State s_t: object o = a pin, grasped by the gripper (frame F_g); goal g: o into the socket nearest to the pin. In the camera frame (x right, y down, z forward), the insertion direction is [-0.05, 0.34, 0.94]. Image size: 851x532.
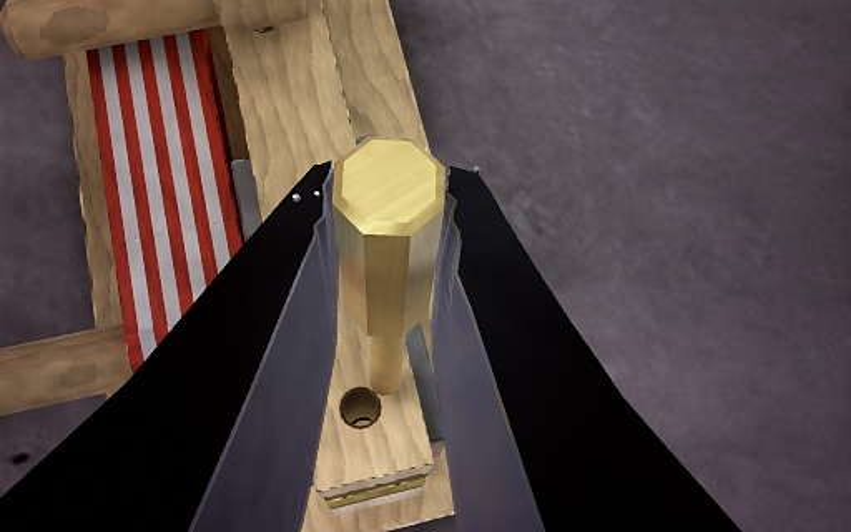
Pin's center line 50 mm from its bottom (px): [387, 278]
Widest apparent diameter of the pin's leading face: 32 px
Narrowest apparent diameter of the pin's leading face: 31 px
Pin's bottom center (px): [385, 382]
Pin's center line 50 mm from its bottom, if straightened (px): [385, 299]
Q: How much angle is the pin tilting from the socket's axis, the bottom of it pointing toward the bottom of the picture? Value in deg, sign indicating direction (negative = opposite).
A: 3.4
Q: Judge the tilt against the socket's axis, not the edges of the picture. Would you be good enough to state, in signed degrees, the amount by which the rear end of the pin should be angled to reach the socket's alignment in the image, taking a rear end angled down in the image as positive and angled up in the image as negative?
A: +3.4°
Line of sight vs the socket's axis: 10.7°
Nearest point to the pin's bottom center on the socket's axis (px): [360, 406]
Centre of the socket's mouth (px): [360, 407]
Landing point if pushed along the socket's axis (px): [385, 382]
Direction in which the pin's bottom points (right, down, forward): [-0.05, 0.40, 0.92]
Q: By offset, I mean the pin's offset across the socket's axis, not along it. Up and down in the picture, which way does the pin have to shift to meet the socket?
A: Down
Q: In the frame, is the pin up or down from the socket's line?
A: It's up from the line in the frame.
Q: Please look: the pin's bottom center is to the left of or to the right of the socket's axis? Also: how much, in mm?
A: Right, 4.4 mm
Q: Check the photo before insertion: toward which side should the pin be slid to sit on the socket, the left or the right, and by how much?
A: The left, 4.4 mm
